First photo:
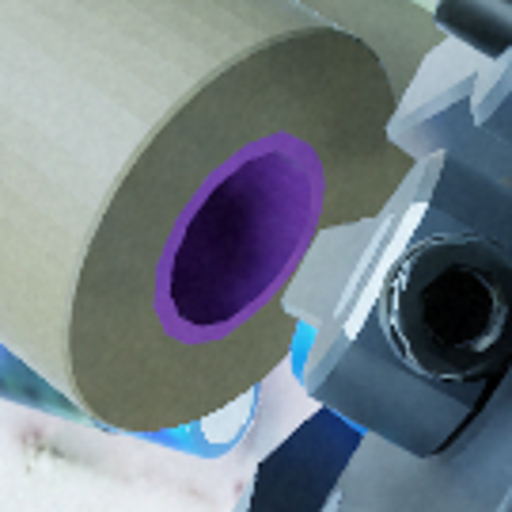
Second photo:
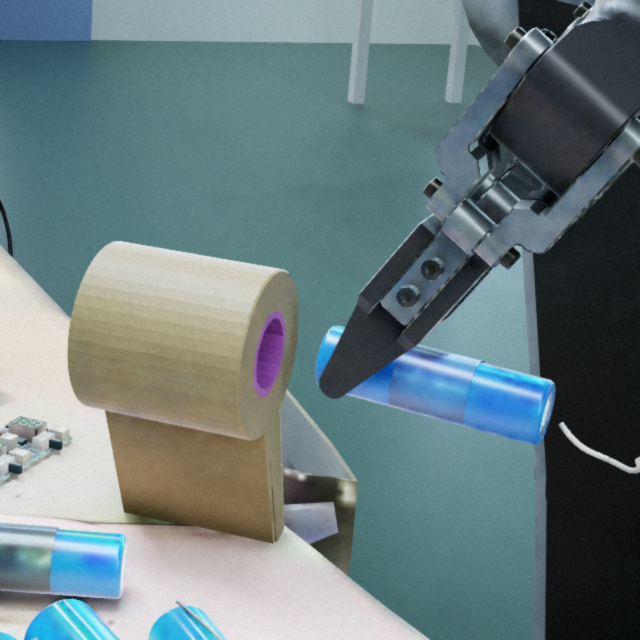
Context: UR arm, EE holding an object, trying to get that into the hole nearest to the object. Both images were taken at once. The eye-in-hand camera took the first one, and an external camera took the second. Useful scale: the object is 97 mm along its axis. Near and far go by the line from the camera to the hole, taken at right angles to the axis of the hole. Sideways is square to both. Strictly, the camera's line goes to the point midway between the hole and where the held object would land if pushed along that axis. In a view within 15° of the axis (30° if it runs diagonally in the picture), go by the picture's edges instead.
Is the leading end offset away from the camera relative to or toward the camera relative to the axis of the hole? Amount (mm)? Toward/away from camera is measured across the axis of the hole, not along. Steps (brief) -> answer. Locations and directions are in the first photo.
The first photo: leading end at (346,307), hole at (244,239)
The second photo: leading end at (326,355), hole at (269,355)
Let g be the gap along the axis, d the offset away from the first photo's camera, and s the offset downward in the first photo
s ≈ -0.4 mm
In the first photo it looks 12.3 mm out along the axis: 0.85 g + 0.53 d = 12.3
In the second photo it looks -2.8 mm across the axis (down is positive): 0.99 d + 0.12 s = -2.8
Solving: g = 16.2 mm, d = -2.8 mm
Answer: toward, 2.8 mm
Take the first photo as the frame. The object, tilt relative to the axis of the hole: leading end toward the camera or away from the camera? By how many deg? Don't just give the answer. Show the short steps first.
If it were straight, the object would be seen about 62° from end-on
It's seen about 66° from end-on
Its rear end leans 66 - 62 = 4° away from the camera, so its leading end points toward the camera
Answer: toward, 4°
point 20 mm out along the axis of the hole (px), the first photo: (381,336)
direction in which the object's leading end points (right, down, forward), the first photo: [-0.74, -0.53, 0.42]
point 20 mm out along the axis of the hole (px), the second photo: (337,368)
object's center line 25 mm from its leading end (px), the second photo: (410,377)
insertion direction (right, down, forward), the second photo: [-0.94, -0.17, 0.28]
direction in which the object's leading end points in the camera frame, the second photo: [-0.92, -0.24, 0.30]
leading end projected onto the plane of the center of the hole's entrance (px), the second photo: (271,345)
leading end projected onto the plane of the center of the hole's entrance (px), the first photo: (235,229)
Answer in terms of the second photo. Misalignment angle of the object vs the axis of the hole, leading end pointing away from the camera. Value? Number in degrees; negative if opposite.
1
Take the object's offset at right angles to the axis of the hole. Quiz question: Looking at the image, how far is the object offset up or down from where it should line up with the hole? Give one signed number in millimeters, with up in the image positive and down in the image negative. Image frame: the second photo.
+2.8 mm
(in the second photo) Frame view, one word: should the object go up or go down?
down
